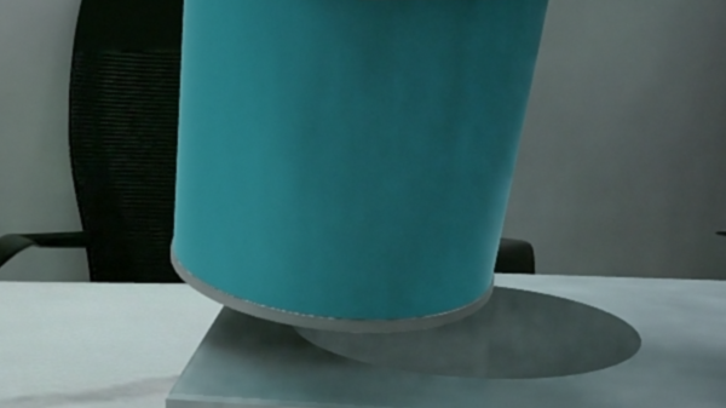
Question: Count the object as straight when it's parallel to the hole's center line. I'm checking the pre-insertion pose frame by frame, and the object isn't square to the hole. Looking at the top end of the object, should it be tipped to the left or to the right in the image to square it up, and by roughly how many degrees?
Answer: To the left, about 5°

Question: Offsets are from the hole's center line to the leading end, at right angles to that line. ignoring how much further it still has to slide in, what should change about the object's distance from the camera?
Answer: make it closer

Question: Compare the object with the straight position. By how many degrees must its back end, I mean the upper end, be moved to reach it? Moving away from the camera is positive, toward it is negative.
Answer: +8°

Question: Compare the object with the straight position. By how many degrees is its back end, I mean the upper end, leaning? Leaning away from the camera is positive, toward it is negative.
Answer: -8°

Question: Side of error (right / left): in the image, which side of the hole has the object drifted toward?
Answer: Left
